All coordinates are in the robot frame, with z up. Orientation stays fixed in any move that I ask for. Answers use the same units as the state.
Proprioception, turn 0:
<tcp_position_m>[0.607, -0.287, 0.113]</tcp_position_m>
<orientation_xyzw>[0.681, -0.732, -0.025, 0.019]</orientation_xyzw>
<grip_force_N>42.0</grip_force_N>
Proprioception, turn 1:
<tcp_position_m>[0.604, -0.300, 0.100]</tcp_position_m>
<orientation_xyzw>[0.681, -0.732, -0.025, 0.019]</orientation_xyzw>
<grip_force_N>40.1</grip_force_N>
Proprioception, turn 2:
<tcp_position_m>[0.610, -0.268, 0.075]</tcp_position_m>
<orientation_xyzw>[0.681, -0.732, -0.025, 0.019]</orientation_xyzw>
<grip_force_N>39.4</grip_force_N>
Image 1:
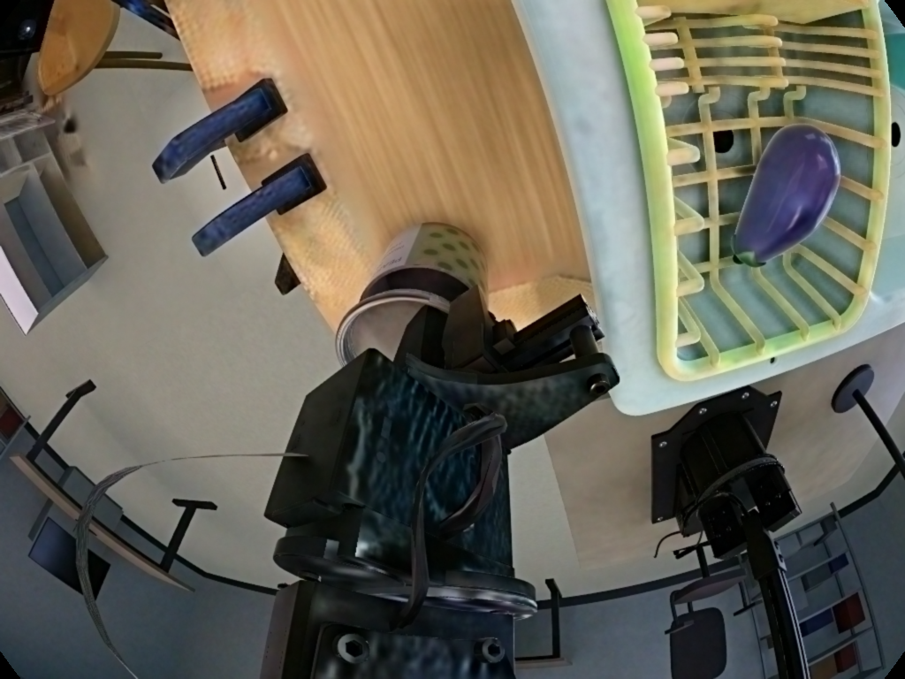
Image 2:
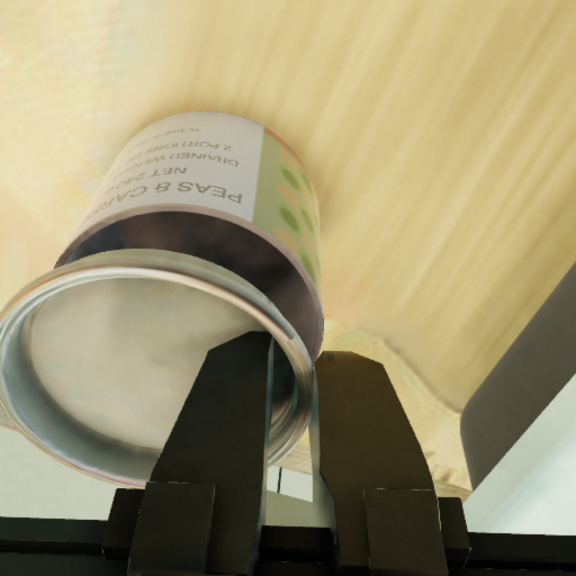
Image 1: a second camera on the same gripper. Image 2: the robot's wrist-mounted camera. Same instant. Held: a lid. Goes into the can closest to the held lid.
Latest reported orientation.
[0.681, -0.732, -0.025, 0.019]

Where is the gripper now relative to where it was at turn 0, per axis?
[0.003, 0.019, -0.038]

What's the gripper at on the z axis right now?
0.075

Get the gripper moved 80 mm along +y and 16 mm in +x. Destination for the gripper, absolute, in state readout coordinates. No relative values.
[0.626, -0.188, 0.075]
